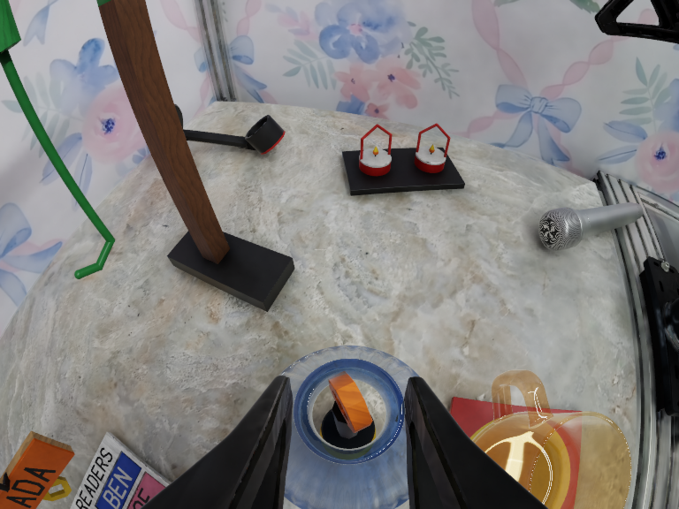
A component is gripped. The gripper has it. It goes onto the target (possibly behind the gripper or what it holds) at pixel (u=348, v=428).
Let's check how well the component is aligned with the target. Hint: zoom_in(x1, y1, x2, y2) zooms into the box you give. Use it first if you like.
zoom_in(190, 259, 440, 509)
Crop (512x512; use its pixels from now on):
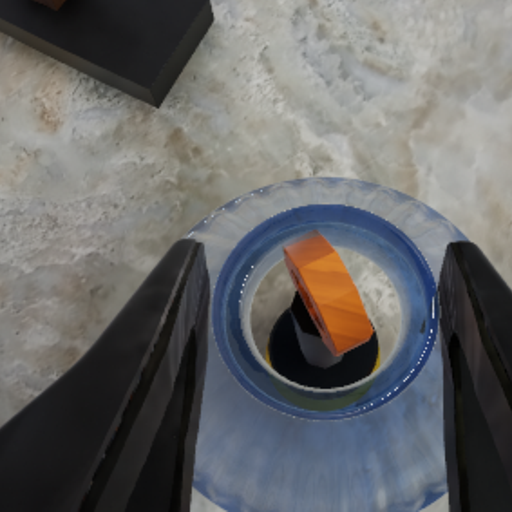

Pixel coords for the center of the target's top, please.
(323, 346)

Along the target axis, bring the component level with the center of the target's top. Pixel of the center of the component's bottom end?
(324, 355)

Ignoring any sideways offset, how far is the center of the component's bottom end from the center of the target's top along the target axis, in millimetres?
Hard to tell from nearly end-on: probably 0 to 18 mm. A look from the side would help.

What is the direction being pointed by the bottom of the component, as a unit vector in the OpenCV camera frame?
[0.02, 0.60, 0.80]

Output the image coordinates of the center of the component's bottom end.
(324, 353)

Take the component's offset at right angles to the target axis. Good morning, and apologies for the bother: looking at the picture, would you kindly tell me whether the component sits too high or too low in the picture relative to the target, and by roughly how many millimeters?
Too low, by 2 mm

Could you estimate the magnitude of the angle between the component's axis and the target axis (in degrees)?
1.0°
